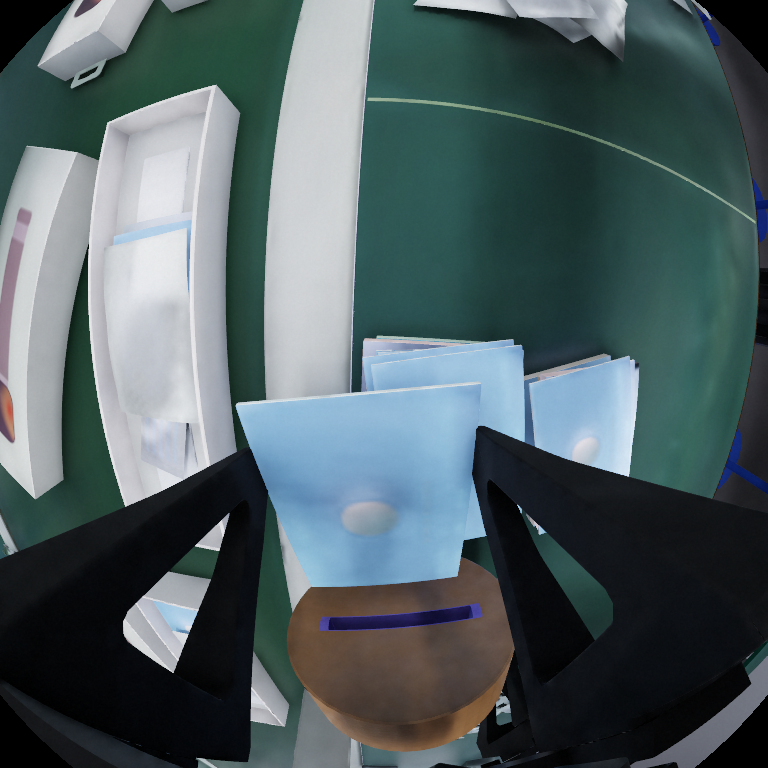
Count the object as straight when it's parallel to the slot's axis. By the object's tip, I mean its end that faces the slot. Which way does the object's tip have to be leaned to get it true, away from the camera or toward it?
Toward
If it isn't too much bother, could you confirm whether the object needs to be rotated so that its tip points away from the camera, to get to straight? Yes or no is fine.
No
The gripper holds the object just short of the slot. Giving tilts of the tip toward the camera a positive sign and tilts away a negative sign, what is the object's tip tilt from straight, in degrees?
-15°
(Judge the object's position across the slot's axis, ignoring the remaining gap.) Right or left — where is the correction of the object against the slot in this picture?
Right
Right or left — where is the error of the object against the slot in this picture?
Left
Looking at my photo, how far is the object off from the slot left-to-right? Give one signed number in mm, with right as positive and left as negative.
-3.8 mm
